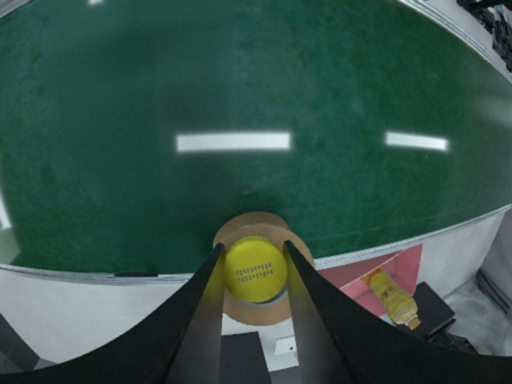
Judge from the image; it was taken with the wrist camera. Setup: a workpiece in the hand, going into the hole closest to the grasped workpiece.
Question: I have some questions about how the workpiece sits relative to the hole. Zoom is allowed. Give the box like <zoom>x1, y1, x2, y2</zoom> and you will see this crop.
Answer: <zoom>180, 160, 340, 320</zoom>
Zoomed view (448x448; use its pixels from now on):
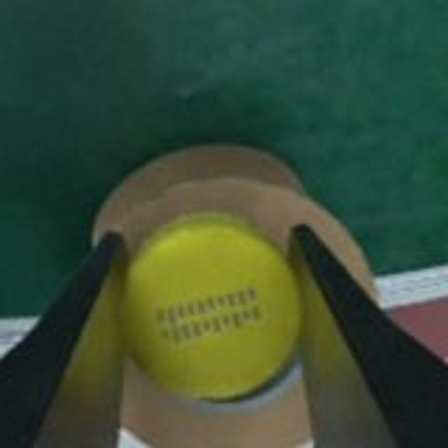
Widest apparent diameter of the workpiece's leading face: 164 px
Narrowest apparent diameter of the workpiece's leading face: 156 px
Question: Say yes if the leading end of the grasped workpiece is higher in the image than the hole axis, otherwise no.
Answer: Yes
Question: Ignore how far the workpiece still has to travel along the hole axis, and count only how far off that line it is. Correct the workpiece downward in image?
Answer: Yes
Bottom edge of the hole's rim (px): (227, 403)
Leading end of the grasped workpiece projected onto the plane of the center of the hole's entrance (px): (208, 281)
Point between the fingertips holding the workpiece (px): (201, 240)
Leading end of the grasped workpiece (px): (209, 292)
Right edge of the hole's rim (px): (307, 328)
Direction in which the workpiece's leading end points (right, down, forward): [-0.01, 0.11, 0.99]
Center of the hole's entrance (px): (228, 330)
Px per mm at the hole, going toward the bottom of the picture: 4.4
